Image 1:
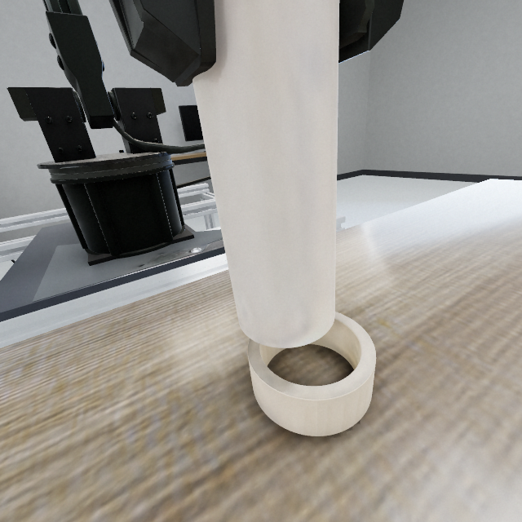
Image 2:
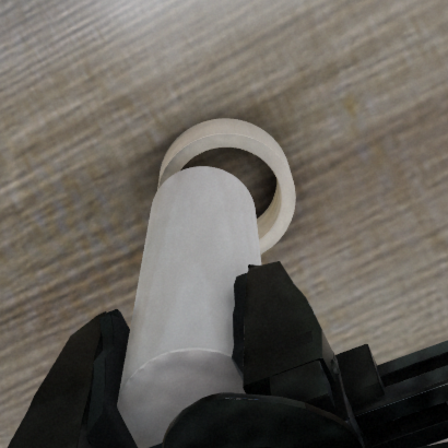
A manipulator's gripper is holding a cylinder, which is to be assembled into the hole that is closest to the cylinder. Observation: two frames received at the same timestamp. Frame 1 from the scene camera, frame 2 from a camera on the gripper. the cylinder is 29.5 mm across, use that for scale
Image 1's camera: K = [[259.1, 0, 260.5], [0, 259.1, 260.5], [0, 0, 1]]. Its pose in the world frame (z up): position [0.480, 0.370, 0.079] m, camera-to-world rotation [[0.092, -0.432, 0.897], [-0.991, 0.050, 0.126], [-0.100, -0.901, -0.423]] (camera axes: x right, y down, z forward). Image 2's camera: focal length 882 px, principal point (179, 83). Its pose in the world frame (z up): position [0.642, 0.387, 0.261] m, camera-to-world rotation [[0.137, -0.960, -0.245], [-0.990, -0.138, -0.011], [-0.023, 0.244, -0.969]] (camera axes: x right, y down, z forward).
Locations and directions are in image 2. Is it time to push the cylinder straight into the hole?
Not yet. Shift the cylinder 6.8 mm right. Then slide it straight in.

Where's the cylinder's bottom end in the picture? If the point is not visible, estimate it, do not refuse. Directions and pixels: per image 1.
(285, 313)

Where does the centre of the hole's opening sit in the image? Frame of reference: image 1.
(308, 343)

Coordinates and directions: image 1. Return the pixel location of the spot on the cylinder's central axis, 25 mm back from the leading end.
(279, 239)

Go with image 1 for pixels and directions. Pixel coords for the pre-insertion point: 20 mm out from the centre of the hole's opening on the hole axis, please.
(307, 291)

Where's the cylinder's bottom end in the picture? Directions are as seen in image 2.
(203, 214)

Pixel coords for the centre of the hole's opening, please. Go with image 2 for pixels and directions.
(226, 199)

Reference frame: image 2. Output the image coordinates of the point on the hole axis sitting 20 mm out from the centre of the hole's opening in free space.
(228, 227)

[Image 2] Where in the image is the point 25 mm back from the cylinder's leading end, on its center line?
(201, 254)

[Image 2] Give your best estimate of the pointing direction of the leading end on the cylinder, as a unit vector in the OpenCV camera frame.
[0.04, -0.26, 0.96]

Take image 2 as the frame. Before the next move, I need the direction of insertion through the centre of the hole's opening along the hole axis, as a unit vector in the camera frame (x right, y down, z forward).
[0.02, -0.24, 0.97]

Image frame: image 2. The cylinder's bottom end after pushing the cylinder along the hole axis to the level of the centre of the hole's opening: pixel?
(203, 198)

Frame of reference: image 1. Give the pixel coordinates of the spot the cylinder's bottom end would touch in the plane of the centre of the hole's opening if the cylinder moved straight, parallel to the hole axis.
(287, 344)
